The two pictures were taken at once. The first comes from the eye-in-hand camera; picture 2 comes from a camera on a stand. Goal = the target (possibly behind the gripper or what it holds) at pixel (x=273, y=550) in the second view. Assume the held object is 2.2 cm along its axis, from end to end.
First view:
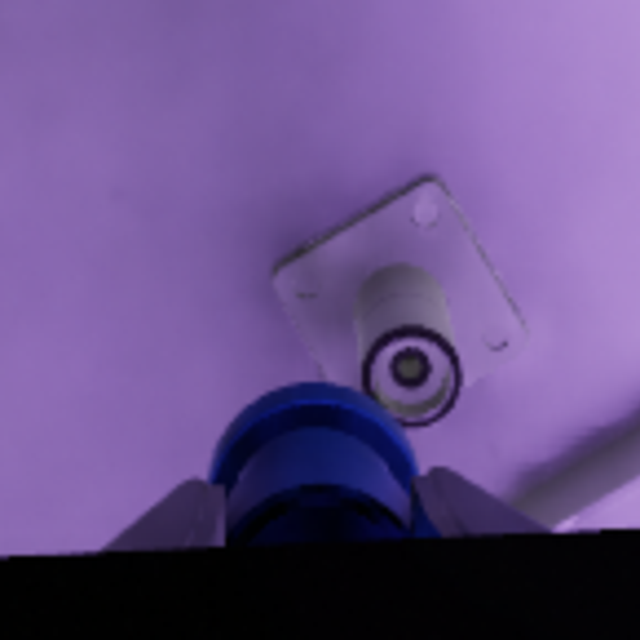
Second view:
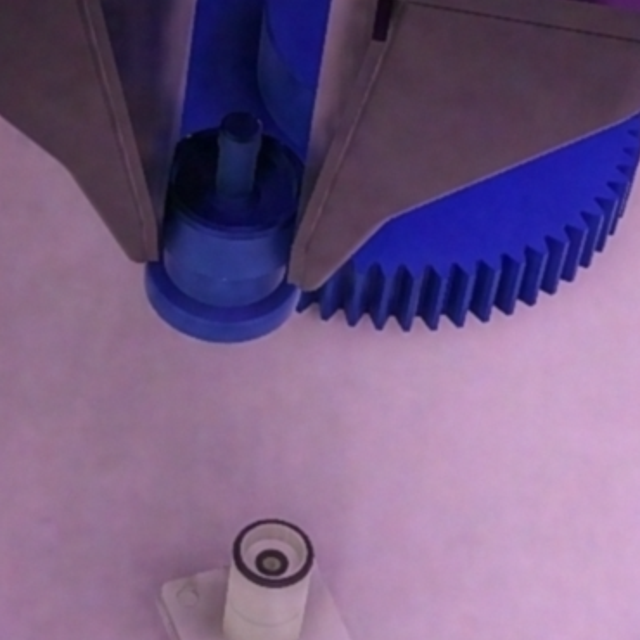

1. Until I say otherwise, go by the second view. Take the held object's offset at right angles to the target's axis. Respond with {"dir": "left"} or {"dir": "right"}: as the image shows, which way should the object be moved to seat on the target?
{"dir": "right"}

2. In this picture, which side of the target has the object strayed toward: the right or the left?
It has strayed toward the left.

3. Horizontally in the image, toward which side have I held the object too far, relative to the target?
The left.

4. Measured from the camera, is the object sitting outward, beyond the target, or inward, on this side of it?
Outward

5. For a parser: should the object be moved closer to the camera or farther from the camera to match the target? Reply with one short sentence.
It should be moved closer to the camera.

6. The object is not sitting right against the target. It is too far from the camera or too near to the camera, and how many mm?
Too far from the camera, by 6.6 mm.
